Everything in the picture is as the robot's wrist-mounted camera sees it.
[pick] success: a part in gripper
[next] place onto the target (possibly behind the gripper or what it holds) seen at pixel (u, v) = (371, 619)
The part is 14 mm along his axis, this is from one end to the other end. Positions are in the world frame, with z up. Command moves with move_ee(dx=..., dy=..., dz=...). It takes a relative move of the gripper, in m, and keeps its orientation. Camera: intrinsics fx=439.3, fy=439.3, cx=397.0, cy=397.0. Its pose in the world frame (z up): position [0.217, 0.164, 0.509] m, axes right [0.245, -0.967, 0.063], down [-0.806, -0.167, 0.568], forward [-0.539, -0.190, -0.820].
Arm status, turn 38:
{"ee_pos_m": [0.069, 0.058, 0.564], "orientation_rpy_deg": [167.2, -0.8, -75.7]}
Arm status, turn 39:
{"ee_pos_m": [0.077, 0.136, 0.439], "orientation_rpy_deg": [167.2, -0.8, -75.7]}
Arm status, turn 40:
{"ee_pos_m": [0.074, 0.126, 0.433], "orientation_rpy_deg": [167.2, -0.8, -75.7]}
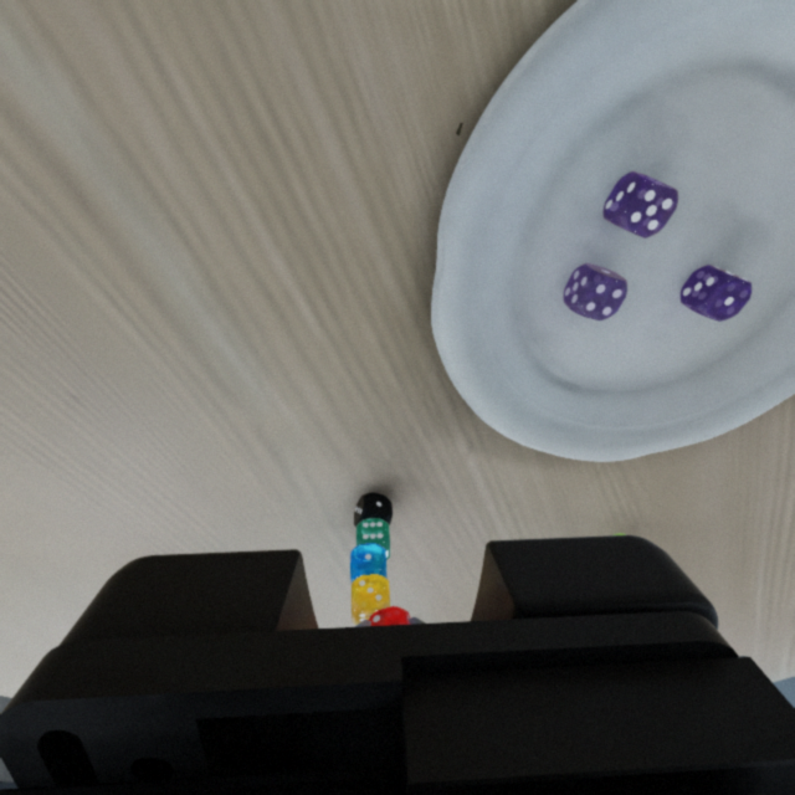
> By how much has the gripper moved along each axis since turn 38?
[0.005, 0.068, -0.131]

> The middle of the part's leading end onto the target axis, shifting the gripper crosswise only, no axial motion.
move_ee(dx=-0.008, dy=0.005, dz=0.000)
